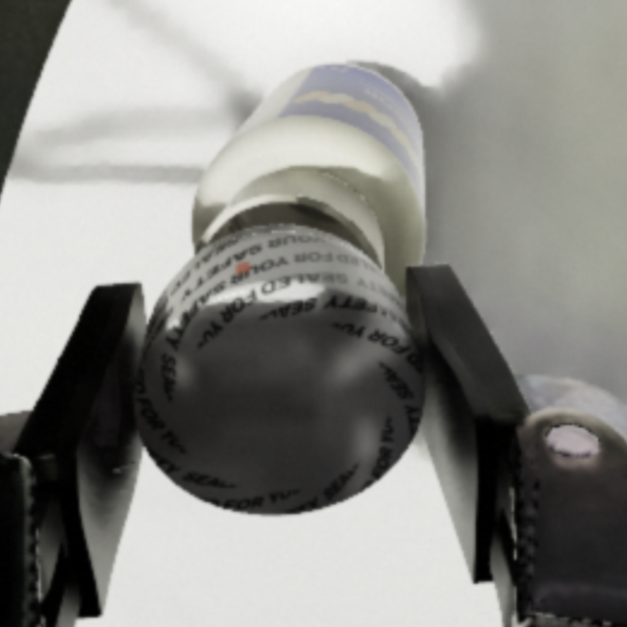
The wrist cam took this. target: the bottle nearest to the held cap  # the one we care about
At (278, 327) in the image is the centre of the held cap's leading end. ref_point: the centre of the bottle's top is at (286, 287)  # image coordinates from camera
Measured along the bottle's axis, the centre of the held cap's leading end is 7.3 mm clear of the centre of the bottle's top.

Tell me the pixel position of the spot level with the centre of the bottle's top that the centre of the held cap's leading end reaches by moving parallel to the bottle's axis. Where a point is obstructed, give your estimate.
(286, 303)
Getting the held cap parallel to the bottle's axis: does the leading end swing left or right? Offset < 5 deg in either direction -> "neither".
Right
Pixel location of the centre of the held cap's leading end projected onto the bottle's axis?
(278, 310)
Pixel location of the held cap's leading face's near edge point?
(314, 226)
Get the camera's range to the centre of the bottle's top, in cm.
12.4 cm
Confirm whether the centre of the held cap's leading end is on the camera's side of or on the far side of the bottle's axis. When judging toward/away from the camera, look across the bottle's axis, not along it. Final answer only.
Far side
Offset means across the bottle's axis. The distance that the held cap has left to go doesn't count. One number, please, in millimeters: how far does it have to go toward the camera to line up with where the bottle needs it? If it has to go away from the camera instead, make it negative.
+2.8 mm
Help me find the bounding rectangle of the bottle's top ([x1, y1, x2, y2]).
[190, 194, 385, 375]
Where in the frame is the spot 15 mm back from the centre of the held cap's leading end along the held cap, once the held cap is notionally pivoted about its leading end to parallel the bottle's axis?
(259, 385)
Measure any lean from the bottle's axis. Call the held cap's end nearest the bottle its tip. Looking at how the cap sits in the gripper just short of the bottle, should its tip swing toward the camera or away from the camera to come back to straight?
Its tip should swing 3° away from the camera.
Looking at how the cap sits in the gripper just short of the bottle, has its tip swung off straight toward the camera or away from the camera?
Its tip has swung 3° toward the camera.
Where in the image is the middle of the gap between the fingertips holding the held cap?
(279, 323)
